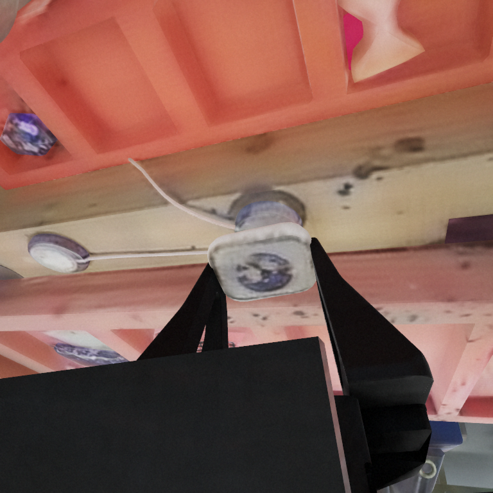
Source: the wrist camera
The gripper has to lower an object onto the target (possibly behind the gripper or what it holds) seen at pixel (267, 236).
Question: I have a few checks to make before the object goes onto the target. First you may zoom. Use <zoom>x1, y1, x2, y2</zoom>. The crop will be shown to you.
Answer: <zoom>180, 150, 330, 300</zoom>
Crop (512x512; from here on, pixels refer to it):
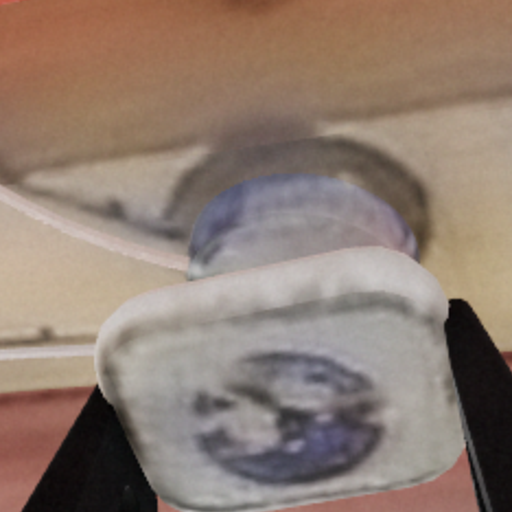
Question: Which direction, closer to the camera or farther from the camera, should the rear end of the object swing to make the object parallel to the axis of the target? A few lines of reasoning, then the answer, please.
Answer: If it were straight, the object would be seen about 54° from end-on
It's seen about 44° from end-on
Its rear end leans 54 - 44 = 10° closer to the camera, so its leading end points farther from the camera
Final answer: Farther
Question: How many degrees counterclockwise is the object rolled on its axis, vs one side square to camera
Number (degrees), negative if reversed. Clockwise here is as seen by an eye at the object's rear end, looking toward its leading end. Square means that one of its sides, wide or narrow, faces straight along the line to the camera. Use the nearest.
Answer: +13
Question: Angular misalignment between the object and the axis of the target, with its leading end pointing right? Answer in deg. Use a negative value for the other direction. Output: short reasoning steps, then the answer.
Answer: Leading end at [285, 362]
10 mm back along its center line: [287, 416]
If it were straight, that would be at [279, 424]
The difference has a component of 6.9 px right
At about 7.7 px/mm, that's 6.9 / 7.7 = 0.9 mm
Its rear end leans asin(0.9 / 10) = 5° that way, so its leading end points left
Final answer: -5
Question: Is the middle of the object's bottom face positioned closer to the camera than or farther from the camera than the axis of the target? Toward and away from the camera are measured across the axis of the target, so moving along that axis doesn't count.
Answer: Closer
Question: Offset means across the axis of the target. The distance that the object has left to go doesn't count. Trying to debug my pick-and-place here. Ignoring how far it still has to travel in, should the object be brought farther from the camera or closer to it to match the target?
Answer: Farther
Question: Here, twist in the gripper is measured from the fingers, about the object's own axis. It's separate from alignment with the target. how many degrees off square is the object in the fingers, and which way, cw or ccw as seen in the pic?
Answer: 2° ccw
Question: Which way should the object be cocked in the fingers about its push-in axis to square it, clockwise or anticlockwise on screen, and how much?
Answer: clockwise, 2°
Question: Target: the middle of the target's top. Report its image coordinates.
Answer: [298, 295]
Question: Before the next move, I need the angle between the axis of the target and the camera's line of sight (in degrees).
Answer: 51°
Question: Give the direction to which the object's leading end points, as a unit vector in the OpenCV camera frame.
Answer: [0.02, -0.68, 0.74]
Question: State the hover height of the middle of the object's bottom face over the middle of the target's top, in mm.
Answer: 18.9 mm
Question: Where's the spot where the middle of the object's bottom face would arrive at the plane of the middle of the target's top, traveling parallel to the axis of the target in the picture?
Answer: [296, 256]
